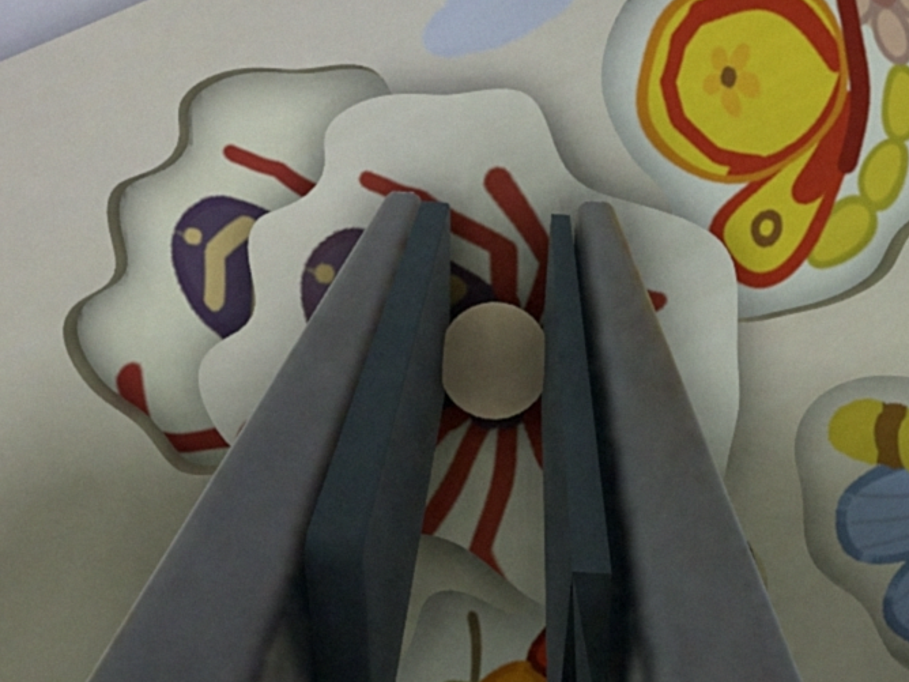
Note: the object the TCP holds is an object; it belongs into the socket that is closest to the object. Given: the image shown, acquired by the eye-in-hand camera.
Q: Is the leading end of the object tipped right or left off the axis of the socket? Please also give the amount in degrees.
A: right, 4°
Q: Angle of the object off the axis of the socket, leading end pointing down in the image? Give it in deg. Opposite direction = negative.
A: 6
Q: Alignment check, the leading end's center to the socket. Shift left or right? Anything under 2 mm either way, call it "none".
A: left
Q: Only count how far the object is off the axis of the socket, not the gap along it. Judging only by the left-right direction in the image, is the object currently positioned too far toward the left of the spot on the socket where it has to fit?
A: No
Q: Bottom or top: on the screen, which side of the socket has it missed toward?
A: bottom
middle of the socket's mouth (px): [325, 298]
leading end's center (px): [475, 342]
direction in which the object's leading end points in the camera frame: [0.00, 0.14, 0.99]
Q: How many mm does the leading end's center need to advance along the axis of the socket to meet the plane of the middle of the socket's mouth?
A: Hard to tell when looking along the axis: roughly 4 to 15 mm. A side view would settle it.
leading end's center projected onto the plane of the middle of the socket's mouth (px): [474, 331]
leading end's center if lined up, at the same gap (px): [314, 306]
